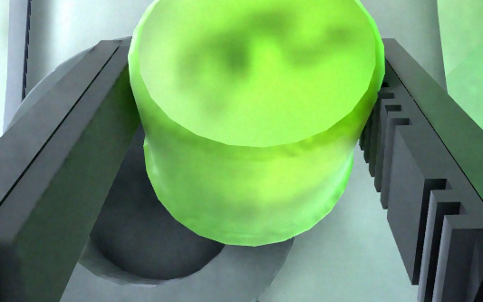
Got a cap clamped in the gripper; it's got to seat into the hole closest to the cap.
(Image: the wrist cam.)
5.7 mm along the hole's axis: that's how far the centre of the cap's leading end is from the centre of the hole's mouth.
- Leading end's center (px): x=249, y=148
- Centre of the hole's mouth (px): x=145, y=183
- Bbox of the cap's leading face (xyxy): [146, 65, 351, 248]
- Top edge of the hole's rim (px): x=149, y=85
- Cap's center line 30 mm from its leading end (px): x=244, y=47
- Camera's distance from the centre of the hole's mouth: 11.3 cm
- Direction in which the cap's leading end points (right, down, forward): [0.00, 0.50, 0.87]
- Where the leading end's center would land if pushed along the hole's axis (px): x=250, y=152
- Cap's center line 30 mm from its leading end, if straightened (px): x=241, y=112
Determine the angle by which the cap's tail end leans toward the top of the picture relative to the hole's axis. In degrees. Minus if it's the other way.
18
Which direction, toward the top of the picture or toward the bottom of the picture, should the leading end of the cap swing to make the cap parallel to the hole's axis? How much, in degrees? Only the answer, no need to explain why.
Up, 18°
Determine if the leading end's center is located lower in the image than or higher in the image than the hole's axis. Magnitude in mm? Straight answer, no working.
Higher, 5.7 mm
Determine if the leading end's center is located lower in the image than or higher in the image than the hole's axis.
Higher
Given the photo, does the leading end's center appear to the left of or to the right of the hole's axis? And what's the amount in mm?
Right, 19.6 mm
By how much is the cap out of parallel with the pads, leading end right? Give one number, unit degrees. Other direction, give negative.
0
